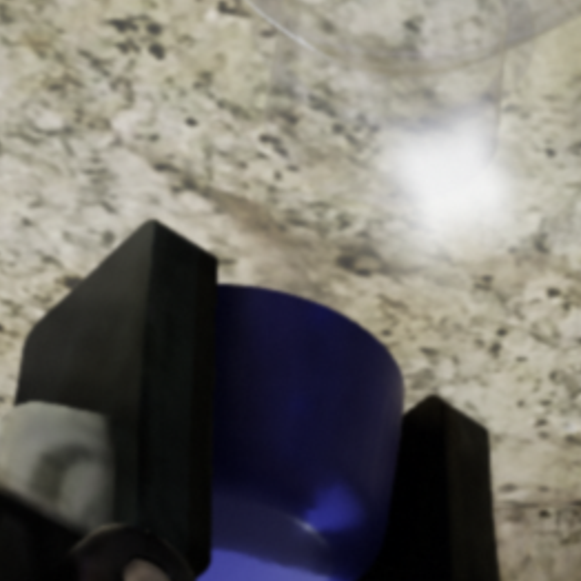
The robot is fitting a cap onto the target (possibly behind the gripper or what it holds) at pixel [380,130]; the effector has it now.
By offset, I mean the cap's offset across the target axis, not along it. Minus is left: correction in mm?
10 mm
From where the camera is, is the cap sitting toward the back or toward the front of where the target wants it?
back
